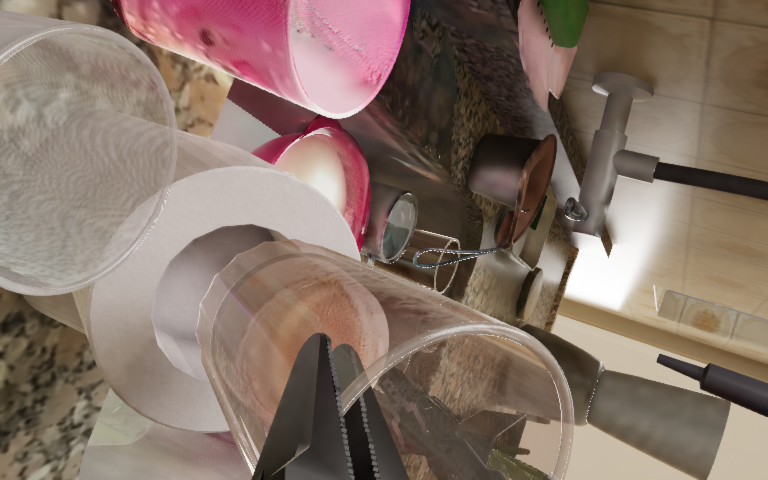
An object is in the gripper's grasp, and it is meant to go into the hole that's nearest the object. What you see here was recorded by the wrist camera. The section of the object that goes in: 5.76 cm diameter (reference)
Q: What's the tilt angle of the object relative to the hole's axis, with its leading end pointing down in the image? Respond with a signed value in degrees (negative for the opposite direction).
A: 0
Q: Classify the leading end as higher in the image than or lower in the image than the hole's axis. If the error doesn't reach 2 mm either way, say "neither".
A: Higher
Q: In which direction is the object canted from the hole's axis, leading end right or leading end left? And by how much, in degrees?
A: 1° left
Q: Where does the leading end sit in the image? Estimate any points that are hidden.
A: [276, 317]
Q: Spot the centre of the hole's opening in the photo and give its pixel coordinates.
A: [238, 305]
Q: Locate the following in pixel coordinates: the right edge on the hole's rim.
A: [316, 290]
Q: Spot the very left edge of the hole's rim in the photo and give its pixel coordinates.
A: [151, 321]
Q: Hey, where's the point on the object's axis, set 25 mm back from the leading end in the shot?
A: [310, 349]
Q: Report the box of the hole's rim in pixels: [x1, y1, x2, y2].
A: [150, 225, 316, 382]
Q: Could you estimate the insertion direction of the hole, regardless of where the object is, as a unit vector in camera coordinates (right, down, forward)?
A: [-0.47, -0.27, 0.84]
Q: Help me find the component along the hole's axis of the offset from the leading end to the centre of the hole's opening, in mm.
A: 38.7
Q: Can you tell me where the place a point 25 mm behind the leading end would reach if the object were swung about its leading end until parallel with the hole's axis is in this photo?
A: [309, 350]
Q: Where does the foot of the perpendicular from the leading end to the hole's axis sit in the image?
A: [276, 348]
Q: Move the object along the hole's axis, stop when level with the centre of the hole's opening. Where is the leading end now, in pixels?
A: [237, 277]
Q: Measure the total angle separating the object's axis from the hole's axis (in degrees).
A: 1
